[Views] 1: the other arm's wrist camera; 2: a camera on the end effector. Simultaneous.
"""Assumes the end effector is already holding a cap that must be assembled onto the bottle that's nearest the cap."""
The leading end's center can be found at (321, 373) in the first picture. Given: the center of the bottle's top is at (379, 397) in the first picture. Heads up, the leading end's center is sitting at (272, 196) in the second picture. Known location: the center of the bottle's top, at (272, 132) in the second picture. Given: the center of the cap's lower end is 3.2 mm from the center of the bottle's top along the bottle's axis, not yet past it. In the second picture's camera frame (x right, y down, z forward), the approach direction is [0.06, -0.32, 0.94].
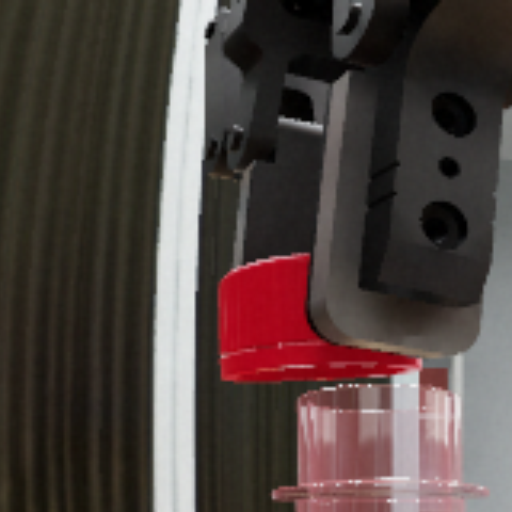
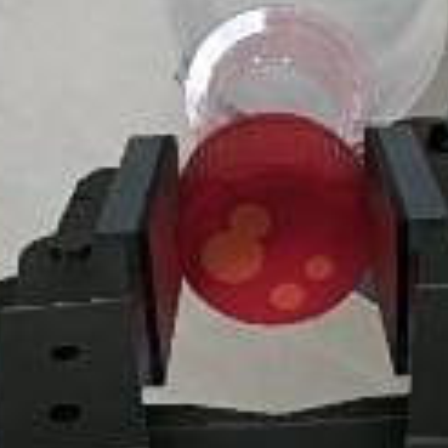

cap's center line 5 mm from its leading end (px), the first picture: (320, 340)
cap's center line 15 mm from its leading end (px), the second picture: (275, 248)
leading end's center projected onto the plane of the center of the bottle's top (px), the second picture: (273, 187)
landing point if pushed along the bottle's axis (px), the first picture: (321, 393)
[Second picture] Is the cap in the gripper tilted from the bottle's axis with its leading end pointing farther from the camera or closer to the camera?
closer
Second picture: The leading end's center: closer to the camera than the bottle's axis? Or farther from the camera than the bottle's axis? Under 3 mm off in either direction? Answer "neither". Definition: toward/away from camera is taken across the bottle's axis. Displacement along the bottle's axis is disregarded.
farther
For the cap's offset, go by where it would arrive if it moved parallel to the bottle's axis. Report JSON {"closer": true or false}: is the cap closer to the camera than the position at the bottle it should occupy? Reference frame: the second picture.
{"closer": false}
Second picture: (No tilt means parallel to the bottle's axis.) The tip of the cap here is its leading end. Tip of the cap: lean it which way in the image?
Right
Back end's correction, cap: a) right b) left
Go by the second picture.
b
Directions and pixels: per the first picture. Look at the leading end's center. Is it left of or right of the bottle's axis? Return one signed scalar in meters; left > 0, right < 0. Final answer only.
0.0086
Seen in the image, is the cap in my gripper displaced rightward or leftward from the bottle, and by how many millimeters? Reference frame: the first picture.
Leftward, 8.6 mm
